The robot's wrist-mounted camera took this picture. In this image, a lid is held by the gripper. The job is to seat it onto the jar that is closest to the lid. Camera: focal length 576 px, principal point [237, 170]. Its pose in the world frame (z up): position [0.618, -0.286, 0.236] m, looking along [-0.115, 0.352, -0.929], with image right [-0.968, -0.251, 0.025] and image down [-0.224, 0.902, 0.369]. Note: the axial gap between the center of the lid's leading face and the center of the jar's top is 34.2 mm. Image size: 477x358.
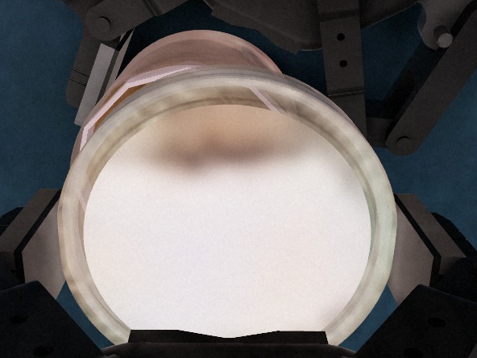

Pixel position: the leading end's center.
[227, 219]
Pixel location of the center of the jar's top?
[187, 184]
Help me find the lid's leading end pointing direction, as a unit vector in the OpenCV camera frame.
[-0.02, -0.35, 0.94]
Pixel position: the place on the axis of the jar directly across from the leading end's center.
[180, 233]
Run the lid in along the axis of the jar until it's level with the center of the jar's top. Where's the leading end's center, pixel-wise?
[226, 172]
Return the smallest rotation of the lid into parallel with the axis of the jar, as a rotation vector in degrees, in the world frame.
[-1, -1, 0]
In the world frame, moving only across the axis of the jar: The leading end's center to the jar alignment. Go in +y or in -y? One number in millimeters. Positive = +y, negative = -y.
7
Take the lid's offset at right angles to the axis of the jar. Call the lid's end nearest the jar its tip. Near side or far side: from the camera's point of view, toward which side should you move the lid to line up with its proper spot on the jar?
Far side
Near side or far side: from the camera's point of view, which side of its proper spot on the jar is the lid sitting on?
Near side
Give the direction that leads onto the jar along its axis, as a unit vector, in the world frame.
[0.00, 0.00, -1.00]
